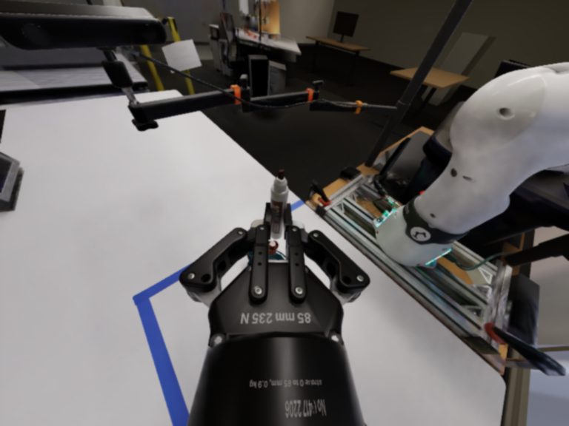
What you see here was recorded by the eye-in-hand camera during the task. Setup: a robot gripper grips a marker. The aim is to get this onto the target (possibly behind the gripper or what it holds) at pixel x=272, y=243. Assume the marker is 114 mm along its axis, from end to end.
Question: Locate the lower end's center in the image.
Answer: x=276, y=233
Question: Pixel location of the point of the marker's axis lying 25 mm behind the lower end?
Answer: x=276, y=224
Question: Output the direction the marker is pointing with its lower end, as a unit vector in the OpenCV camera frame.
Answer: [-0.08, 0.57, 0.82]
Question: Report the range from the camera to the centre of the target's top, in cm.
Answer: 25.4 cm
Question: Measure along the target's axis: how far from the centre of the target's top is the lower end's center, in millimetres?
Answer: Unclear from this far: roughly 18 to 44 mm. A closer look would settle it.
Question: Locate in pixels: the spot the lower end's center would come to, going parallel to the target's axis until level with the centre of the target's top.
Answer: x=275, y=242
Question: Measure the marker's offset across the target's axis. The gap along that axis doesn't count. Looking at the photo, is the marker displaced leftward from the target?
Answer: No
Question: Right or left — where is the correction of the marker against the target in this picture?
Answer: Left
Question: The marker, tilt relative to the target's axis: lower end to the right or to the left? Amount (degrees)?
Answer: 1 deg right
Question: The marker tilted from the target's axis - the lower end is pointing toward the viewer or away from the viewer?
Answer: away
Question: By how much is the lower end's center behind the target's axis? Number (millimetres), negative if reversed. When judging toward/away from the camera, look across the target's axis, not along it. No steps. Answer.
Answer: 2.2
